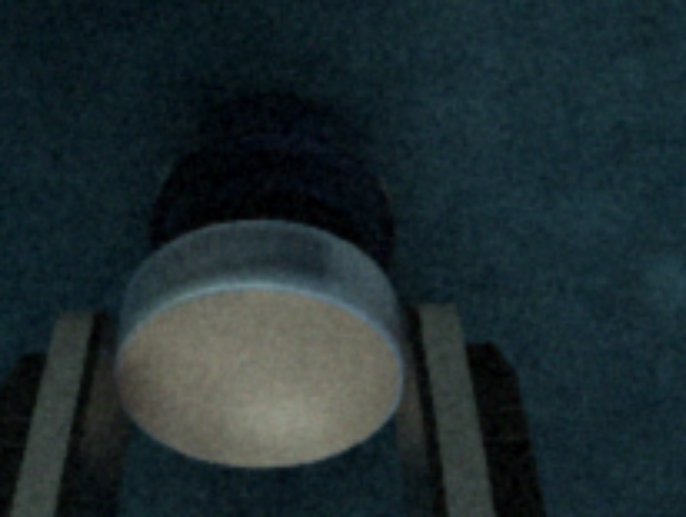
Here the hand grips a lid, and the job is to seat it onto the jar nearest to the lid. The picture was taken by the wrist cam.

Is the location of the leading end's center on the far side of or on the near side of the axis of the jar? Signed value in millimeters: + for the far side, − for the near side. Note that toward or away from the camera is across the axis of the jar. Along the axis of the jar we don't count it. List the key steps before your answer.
Leading end at (259, 324), jar at (271, 281)
Gap along the axis ≈ 11.4 mm
Pushed straight on, it lands at (261, 282)
Its miss has a component of 0.5 px to the far side
Scale that way ≈ 5.42 px/mm
Offset = 0.5 / 5.42 = 0.1 mm
Answer: 0.1
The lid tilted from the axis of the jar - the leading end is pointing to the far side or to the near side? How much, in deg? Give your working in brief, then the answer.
Leading end at (259, 324)
10 mm back along its center line: (258, 378)
If it were straight, that would be at (258, 366)
The difference has a component of 12.4 px to the far side
At about 5.75 px/mm, that's 12.4 / 5.75 = 2.2 mm
Its rear end leans asin(2.2 / 10) = 13° that way, so its leading end points to the near side
Answer: 13° to the near side
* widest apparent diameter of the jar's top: 229 px
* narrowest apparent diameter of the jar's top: 194 px
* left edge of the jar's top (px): (155, 278)
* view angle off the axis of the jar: 32°
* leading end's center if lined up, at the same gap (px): (270, 324)
